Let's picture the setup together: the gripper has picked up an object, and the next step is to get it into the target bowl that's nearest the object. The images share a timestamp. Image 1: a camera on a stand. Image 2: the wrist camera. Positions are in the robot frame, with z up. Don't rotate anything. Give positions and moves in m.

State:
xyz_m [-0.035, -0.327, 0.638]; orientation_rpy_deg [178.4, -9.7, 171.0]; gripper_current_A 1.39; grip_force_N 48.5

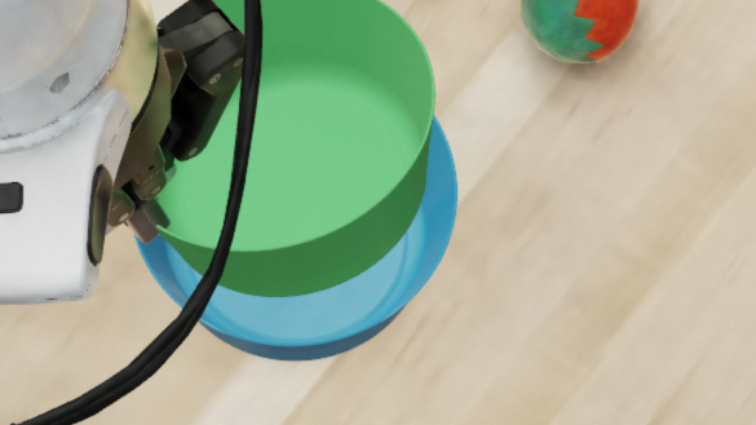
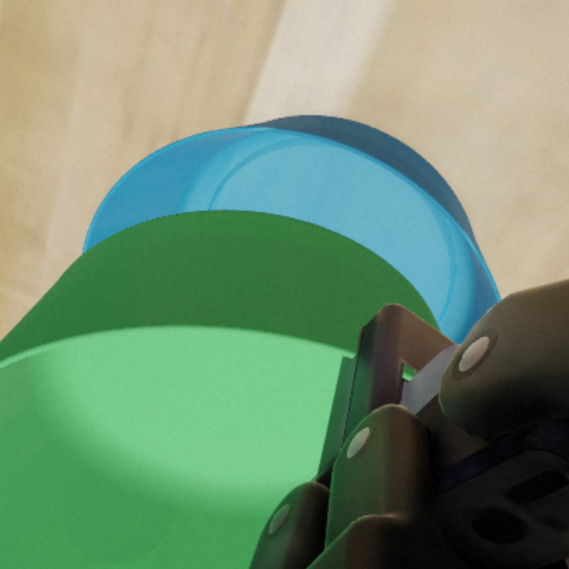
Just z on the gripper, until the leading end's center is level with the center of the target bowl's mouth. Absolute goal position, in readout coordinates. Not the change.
[-0.035, -0.327, 0.617]
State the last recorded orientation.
[178.4, -9.7, 171.0]
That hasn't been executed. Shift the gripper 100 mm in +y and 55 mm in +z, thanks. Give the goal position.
[-0.035, -0.227, 0.693]
